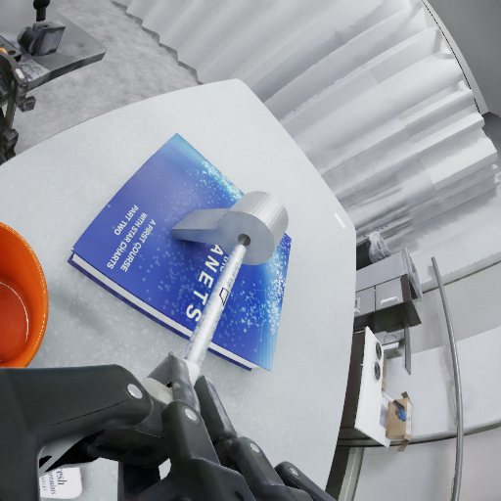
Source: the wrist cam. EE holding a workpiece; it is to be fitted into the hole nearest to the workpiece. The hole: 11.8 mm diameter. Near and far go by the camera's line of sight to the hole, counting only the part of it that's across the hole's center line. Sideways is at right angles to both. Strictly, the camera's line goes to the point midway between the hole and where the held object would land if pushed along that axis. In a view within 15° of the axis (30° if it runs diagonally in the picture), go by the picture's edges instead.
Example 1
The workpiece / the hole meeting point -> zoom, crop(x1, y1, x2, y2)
crop(200, 210, 300, 310)
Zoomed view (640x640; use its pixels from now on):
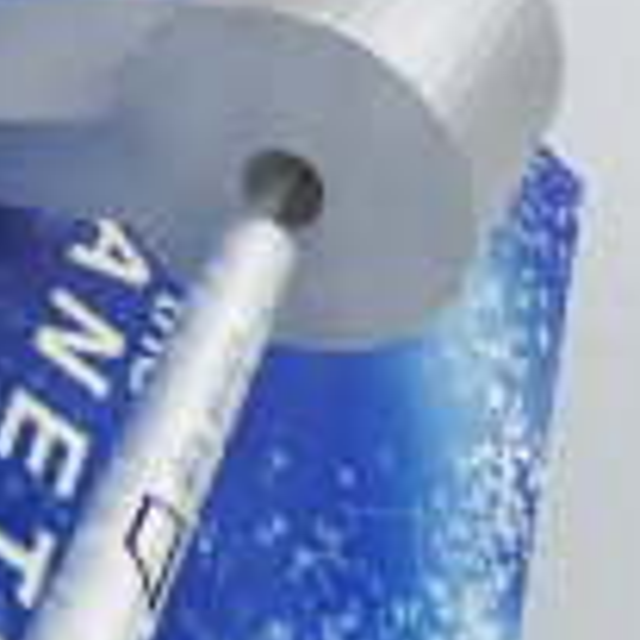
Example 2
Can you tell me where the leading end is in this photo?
[255, 250]
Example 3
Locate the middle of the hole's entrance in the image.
[283, 189]
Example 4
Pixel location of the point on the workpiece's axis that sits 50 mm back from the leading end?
[124, 551]
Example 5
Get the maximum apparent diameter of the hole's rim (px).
92 px
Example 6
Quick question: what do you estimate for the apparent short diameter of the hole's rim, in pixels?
70 px
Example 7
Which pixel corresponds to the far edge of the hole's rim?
[263, 217]
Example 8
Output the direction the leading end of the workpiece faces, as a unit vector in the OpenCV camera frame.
[0.20, -0.54, 0.82]
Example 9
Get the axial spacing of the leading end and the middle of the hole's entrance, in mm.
23.9 mm
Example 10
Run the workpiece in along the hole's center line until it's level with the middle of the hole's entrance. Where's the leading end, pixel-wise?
[333, 143]
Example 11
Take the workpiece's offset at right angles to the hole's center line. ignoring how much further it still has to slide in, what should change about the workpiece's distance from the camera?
make it farther
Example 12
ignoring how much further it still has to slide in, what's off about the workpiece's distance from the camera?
it's too close
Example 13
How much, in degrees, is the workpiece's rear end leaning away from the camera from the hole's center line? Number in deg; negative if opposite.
-8
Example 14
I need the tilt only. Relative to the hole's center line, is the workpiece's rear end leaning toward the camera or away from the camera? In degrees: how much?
Toward, 8°
